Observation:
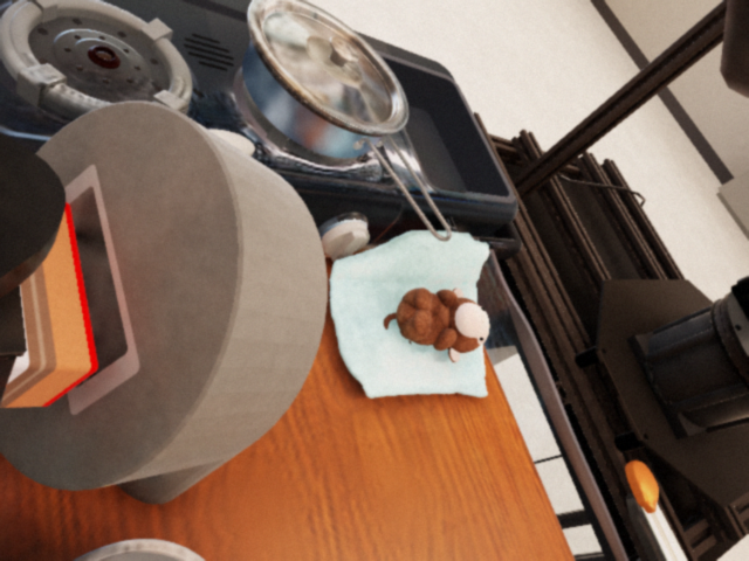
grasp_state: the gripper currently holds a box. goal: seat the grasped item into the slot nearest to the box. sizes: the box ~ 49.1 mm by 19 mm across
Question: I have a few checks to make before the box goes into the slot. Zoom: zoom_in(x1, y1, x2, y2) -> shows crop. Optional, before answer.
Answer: zoom_in(0, 80, 450, 530)
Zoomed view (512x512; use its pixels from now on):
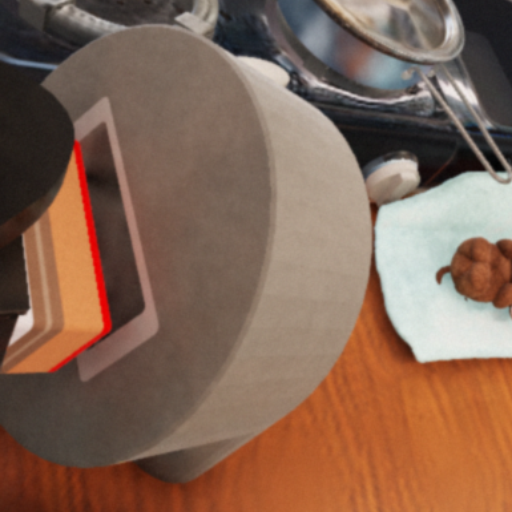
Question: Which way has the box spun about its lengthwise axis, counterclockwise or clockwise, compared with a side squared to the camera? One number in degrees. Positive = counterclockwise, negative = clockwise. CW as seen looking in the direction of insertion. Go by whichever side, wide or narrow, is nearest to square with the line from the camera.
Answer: 34
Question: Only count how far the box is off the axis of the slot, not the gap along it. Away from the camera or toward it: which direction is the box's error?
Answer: Away from the camera.
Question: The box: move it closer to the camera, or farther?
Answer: Closer
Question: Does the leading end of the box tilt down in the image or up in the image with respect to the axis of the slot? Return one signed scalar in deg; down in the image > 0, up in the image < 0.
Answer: 1
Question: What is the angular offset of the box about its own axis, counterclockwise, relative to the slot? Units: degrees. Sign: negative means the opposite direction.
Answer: 1
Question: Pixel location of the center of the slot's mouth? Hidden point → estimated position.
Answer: (94, 231)
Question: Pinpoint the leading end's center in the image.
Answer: (69, 251)
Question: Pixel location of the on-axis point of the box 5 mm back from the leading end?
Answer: (47, 247)
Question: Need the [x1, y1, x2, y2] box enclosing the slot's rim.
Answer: [50, 120, 147, 352]
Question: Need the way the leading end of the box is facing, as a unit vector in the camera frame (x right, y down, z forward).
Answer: [0.41, 0.20, 0.89]
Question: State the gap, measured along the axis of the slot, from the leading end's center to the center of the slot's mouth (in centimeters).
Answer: 0.28
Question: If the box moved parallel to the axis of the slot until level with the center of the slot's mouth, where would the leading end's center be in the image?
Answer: (82, 252)
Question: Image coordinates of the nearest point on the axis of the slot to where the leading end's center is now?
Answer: (83, 229)
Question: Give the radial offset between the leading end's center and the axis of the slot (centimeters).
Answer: 0.58
